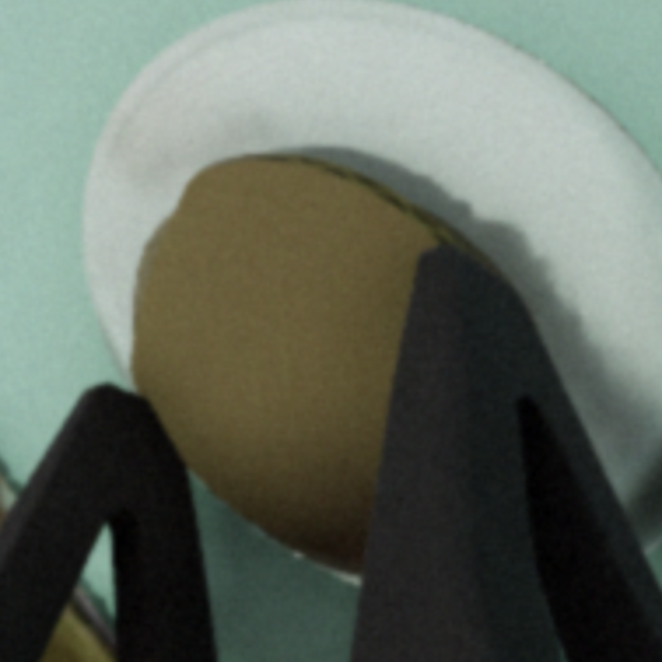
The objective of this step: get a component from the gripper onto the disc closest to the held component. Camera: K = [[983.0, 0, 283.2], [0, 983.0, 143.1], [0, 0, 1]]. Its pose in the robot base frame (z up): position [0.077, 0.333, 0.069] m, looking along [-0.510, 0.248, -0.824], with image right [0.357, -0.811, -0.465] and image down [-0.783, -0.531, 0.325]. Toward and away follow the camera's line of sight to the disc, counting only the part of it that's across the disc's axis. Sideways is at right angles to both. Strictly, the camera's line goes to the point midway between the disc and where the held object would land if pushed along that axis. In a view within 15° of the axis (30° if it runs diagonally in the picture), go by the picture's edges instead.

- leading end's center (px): (309, 360)
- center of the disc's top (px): (319, 387)
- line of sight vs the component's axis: 42.8°
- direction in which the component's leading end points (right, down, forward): [0.47, -0.34, 0.81]
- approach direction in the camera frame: [0.46, -0.33, 0.82]
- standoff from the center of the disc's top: 1.5 mm
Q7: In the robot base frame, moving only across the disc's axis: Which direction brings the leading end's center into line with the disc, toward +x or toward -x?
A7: -x
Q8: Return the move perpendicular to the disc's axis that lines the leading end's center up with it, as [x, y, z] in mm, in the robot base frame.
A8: [-3.8, -2.5, 0.0]
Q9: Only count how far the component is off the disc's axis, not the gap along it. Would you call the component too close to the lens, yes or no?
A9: Yes
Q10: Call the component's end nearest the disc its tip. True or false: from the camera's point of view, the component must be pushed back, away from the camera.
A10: True
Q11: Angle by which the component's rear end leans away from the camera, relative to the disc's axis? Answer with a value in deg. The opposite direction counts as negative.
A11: 1.0
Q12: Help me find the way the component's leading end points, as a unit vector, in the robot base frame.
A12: [0.02, 0.00, -1.00]
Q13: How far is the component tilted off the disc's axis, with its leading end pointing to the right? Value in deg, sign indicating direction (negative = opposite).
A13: 0.1
